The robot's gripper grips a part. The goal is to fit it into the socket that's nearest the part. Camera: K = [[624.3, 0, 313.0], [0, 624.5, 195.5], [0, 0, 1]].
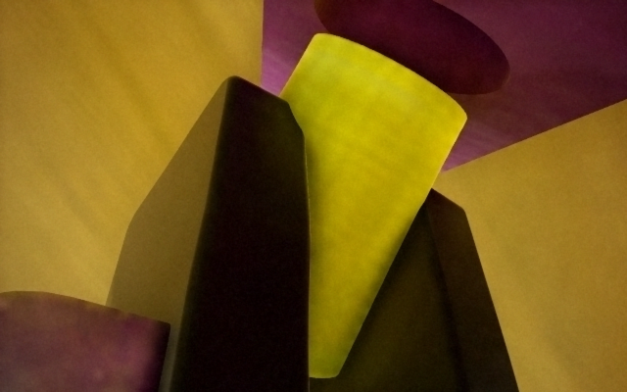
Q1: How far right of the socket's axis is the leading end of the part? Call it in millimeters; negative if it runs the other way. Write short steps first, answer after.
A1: Leading end at [390, 77], socket at [408, 43]
Gap along the axis ≈ 3.7 mm
Pushed straight in, it lands at [405, 43]
Its miss has a component of 2.9 px left
Scale that way ≈ 10.82 px/mm
Offset = 2.9 / 10.82 = 0.3 mm
Final answer: -0.3

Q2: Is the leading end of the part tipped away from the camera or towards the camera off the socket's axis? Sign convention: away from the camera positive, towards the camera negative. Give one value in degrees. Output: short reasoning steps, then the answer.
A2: If it were straight, the part would be seen about 71° from end-on
It's seen about 80° from end-on
Its rear end leans 80 - 71 = 9° away from the camera, so its leading end points towards the camera
Final answer: -9

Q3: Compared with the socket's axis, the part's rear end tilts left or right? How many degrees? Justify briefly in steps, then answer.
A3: Leading end at [390, 77]
10 mm back along its center line: [337, 173]
If it were straight, that would be at [345, 175]
The difference has a component of 8.9 px left
At about 10.93 px/mm, that's 8.9 / 10.93 = 0.8 mm
Its rear end leans asin(0.8 / 10) = 5° that way, so its leading end points right
Final answer: 5° left

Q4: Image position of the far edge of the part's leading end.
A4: [385, 90]

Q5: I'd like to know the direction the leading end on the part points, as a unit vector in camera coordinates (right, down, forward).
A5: [0.48, -0.87, -0.05]

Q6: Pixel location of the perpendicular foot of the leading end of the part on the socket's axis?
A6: [393, 78]
